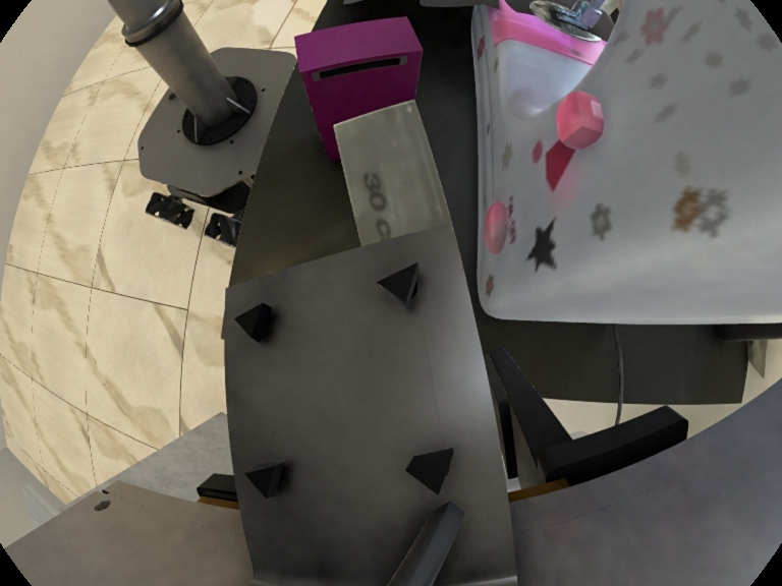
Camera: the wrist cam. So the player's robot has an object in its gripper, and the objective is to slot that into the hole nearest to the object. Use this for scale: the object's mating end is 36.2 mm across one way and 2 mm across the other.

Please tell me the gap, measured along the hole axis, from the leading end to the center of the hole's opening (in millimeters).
32
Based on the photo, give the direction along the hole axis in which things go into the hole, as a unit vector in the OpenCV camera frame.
[-0.24, -0.97, 0.06]
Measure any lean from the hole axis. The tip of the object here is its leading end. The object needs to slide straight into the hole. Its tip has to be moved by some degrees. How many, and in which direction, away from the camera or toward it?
5 degrees, away from the camera.
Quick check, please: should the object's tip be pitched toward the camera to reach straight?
No
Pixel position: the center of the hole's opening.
(360, 67)
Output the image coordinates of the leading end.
(373, 112)
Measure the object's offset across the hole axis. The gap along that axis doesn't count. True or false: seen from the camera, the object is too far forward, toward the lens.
True
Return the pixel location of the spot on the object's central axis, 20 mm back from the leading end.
(384, 152)
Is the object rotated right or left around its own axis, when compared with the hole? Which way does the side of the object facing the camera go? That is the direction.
left
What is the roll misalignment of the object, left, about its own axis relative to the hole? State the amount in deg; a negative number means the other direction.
+14
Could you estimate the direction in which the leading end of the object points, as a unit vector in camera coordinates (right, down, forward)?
[-0.24, -0.97, -0.04]
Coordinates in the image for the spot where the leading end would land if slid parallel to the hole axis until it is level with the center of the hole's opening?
(358, 62)
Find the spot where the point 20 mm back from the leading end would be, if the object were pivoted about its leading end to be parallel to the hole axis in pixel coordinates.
(384, 150)
